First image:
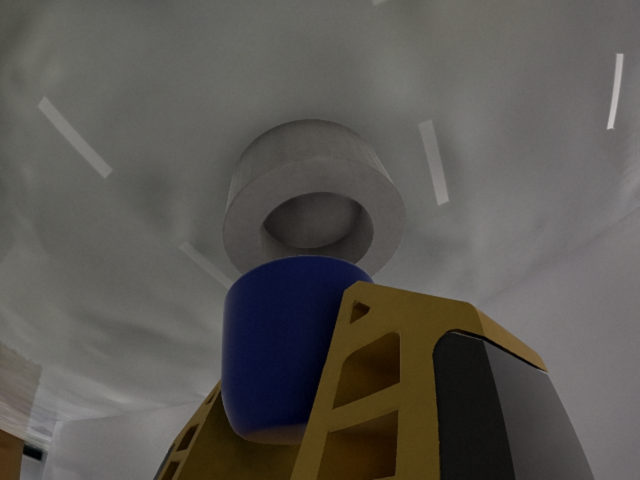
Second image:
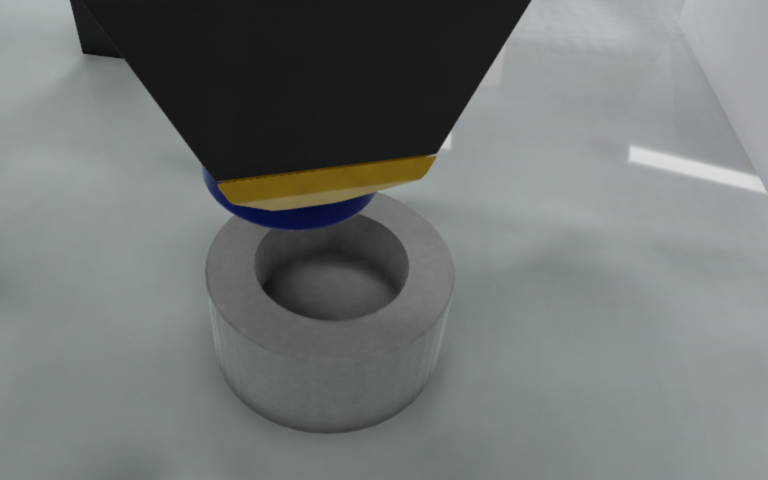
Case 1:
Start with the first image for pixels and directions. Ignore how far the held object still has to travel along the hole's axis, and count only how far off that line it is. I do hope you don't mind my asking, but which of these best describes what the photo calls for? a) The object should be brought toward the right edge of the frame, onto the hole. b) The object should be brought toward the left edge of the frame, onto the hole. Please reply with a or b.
a
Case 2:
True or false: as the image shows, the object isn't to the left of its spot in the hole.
False
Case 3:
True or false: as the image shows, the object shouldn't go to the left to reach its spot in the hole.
True
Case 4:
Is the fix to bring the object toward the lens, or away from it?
Away from the lens, 7.8 mm.
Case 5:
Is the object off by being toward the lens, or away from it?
Toward the lens, 7.8 mm.
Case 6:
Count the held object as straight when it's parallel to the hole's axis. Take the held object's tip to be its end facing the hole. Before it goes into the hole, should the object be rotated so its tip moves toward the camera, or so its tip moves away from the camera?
It should be rotated so its tip moves away from the camera.
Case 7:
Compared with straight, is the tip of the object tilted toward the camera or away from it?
The tip is tilted 3° toward the camera.
